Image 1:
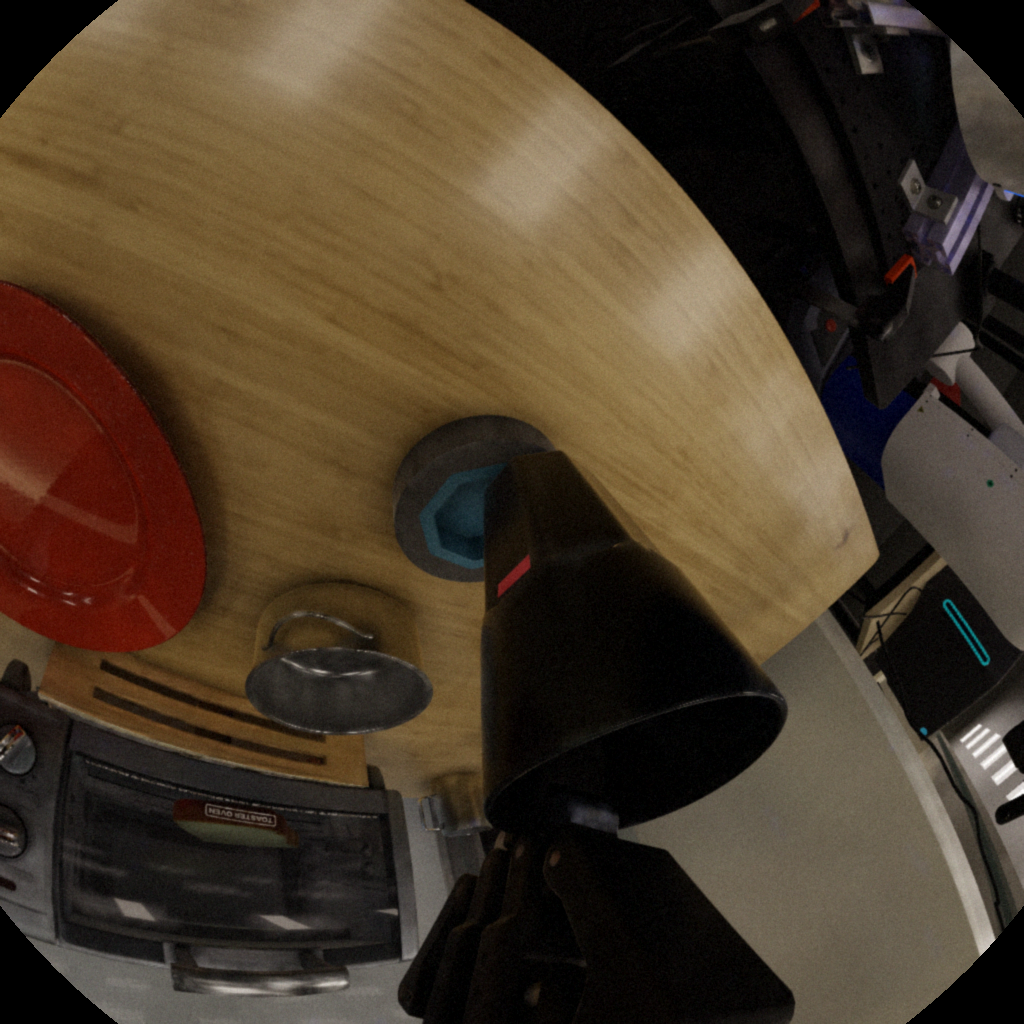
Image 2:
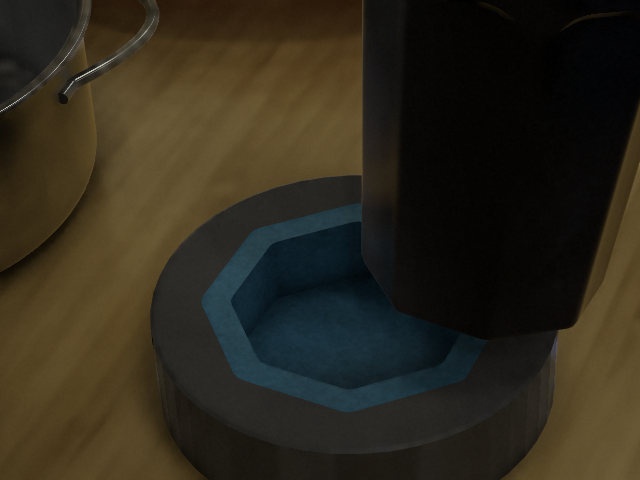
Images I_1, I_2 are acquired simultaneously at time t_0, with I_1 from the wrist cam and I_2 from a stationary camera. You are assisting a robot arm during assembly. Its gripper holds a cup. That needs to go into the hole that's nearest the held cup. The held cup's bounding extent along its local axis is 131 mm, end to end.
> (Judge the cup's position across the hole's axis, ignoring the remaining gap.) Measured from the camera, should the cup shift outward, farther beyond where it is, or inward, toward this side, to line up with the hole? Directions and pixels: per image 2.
Outward
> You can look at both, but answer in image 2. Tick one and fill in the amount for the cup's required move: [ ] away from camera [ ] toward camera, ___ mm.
Away from camera, 12.3 mm
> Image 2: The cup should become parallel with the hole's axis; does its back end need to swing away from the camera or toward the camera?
toward
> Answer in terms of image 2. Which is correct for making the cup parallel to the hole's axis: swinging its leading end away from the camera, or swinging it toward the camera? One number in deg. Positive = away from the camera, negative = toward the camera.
8
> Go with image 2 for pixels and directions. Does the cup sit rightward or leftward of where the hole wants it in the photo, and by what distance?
Rightward, 29.0 mm
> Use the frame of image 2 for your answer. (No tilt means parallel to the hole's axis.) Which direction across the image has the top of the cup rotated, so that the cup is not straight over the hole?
Right
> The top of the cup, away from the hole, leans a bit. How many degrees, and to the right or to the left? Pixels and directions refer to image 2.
6° to the right
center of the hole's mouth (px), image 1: (488, 520)
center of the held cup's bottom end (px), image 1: (540, 502)
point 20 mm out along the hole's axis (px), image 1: (497, 548)
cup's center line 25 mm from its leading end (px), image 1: (553, 534)
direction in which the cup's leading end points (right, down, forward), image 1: [-0.15, -0.53, 0.84]
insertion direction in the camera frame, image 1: [-0.25, -0.64, 0.73]
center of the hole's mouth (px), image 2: (353, 301)
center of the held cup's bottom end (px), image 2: (482, 272)
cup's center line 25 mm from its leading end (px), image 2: (497, 175)
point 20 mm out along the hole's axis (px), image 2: (351, 236)
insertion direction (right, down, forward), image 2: [0.04, 0.76, 0.65]
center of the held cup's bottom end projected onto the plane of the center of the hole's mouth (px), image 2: (480, 337)
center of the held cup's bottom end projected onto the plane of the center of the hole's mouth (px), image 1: (528, 476)
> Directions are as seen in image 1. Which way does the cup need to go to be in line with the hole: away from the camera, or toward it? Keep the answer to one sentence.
It needs to go away from the camera.
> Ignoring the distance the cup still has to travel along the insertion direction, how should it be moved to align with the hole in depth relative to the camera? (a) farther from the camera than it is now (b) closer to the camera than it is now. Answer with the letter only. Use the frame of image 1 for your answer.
a
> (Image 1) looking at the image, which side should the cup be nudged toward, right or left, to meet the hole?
left
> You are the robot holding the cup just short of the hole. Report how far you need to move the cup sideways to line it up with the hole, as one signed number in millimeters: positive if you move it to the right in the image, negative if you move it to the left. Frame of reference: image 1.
-26.2 mm
